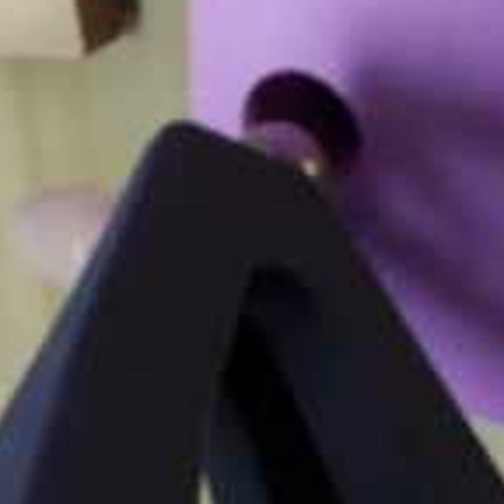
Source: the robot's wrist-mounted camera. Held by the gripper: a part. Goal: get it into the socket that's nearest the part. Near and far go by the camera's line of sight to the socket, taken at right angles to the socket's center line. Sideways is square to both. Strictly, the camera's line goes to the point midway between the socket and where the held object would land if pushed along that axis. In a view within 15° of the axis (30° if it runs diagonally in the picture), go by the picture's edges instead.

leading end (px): [286, 184]
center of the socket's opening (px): [300, 133]
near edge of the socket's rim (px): [343, 99]
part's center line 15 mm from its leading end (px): [171, 218]
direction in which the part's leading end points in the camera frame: [0.58, -0.10, 0.81]
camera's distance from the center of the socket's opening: 15.6 cm
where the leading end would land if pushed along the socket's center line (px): [302, 172]
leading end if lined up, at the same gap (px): [284, 145]
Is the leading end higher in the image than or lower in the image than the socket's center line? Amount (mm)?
3 mm lower
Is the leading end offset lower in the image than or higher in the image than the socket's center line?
lower
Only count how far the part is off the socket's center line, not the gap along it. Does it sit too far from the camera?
Yes.
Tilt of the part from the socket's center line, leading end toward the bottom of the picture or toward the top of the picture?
down
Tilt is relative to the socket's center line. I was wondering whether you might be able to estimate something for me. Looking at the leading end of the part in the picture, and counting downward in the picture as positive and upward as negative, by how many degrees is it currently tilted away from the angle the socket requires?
+14.0°
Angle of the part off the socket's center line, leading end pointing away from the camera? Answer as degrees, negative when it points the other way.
-0.3
